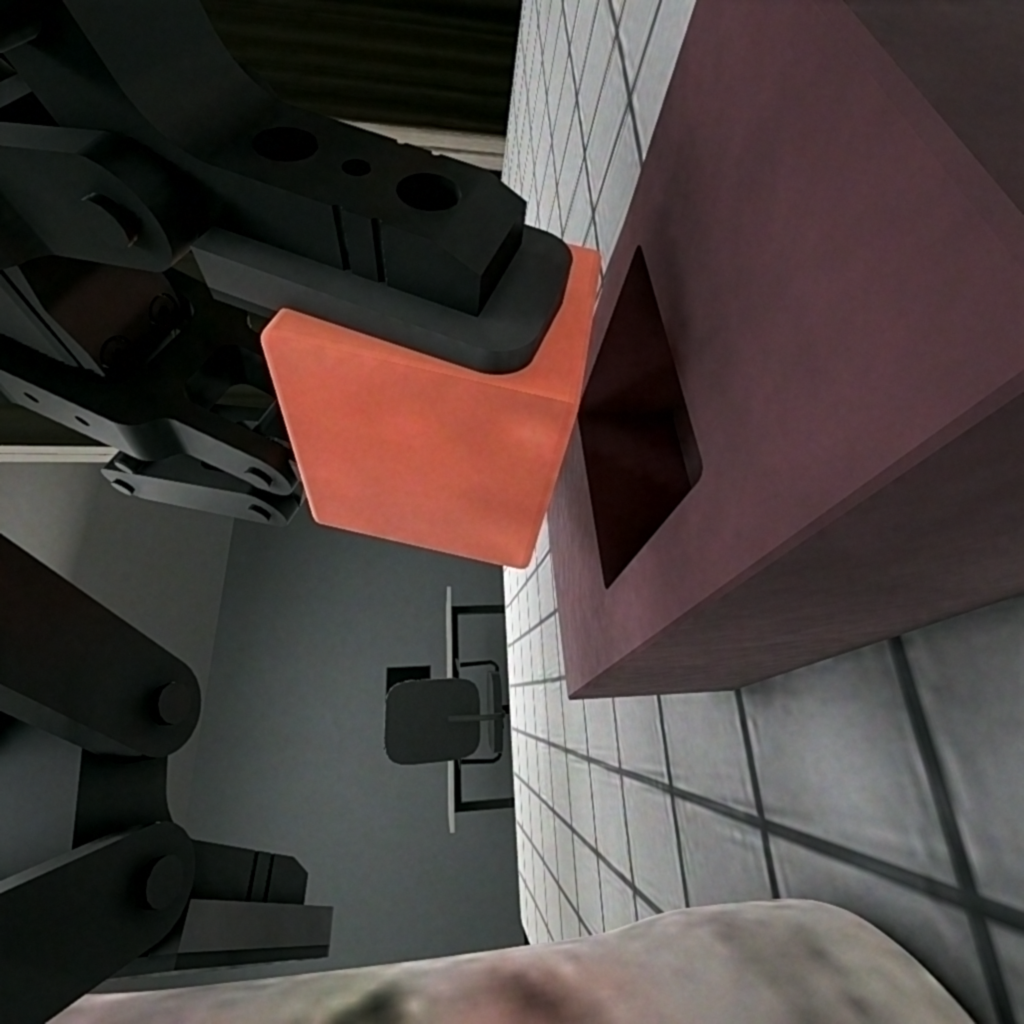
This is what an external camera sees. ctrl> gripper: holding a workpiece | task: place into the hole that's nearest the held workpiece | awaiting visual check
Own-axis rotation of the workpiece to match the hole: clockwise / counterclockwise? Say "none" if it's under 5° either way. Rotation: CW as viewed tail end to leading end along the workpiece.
clockwise
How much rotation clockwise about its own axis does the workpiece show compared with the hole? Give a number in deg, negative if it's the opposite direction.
-9
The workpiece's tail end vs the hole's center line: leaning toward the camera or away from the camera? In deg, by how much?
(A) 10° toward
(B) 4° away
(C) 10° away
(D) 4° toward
C
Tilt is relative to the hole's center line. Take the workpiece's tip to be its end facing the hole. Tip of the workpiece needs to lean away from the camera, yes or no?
Yes
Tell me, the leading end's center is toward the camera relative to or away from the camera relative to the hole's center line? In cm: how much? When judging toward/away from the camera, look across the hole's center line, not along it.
toward, 0.2 cm
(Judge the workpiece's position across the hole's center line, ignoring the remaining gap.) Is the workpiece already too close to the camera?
Yes
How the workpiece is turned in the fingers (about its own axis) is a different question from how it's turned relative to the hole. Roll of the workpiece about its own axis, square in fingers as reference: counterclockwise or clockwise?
counterclockwise
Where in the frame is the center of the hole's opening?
(620, 433)
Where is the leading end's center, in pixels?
(564, 418)
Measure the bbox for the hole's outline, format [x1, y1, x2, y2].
[576, 239, 705, 592]
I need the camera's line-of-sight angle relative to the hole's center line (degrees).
70°
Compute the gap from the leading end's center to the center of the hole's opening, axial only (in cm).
1.0 cm
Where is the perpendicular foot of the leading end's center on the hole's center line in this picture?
(561, 432)
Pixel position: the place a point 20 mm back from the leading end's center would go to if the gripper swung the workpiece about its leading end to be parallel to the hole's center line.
(431, 415)
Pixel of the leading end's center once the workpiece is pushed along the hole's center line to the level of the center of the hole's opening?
(625, 419)
